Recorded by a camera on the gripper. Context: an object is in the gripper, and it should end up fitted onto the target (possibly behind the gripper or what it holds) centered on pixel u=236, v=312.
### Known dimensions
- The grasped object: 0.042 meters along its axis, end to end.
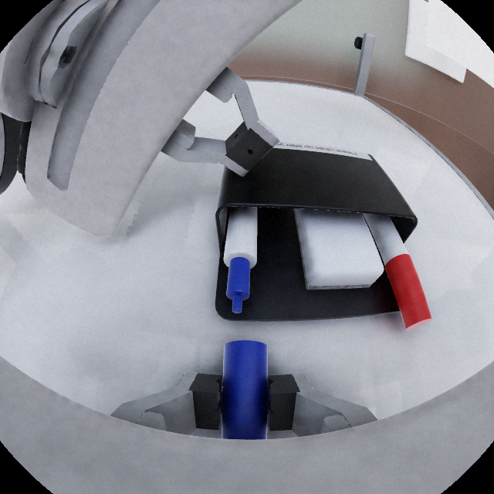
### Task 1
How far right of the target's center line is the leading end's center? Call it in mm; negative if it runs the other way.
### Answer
4.6
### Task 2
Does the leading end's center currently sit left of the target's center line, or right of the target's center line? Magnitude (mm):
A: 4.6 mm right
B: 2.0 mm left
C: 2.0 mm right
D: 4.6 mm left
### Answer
A
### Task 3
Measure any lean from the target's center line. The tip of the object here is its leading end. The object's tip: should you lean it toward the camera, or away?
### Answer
toward
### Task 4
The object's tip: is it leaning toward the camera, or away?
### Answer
away
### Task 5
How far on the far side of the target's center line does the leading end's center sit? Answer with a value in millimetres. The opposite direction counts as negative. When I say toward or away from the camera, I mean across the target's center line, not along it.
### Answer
1.9
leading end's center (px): (245, 347)
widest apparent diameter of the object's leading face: 43 px
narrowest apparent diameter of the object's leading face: 14 px
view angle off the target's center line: 69°
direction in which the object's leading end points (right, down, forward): [0.01, -0.70, 0.71]
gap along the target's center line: 16.1 mm
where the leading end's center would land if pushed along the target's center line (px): (246, 314)
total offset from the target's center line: 4.9 mm
